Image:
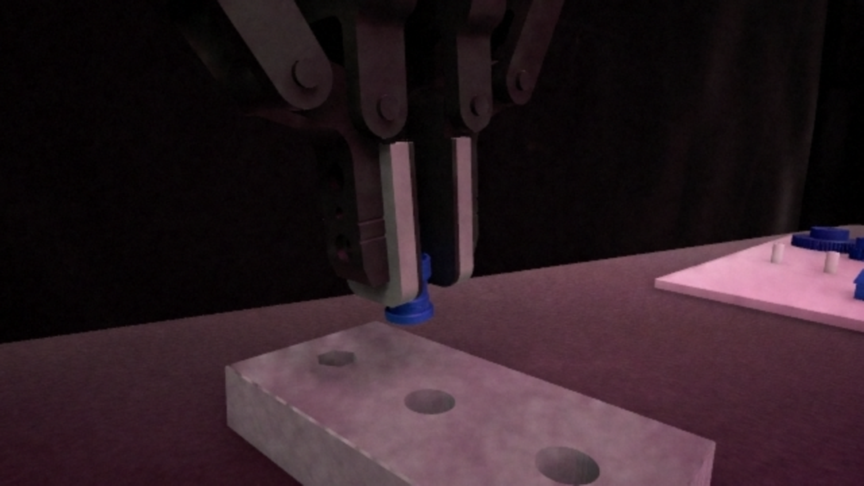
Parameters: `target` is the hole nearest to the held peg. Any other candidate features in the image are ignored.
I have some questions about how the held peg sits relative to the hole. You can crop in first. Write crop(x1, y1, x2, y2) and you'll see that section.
crop(320, 250, 540, 470)
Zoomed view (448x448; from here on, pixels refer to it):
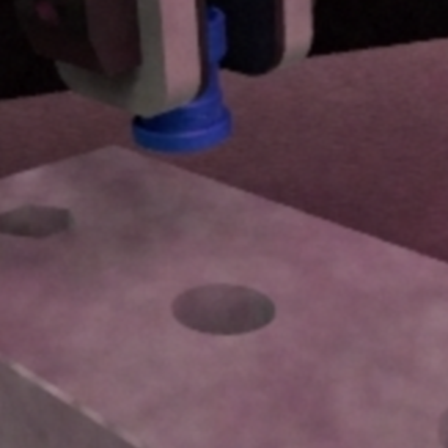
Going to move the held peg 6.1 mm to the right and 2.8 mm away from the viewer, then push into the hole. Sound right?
Not yet. Tilt the held peg's top 5 degrees to the right and 4 degrees away from the viewer, pivoting on its bottom. Then make that move, and push it straight in.
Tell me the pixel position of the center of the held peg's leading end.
(182, 134)
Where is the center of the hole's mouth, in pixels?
(223, 308)
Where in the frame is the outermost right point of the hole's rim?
(275, 309)
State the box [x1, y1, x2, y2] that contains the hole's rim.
[170, 283, 275, 335]
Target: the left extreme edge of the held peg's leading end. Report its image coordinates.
(132, 137)
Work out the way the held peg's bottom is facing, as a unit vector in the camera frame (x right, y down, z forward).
[0.06, 0.97, 0.24]
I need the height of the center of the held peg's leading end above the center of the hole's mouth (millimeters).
25.6
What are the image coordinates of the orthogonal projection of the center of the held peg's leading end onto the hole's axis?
(229, 128)
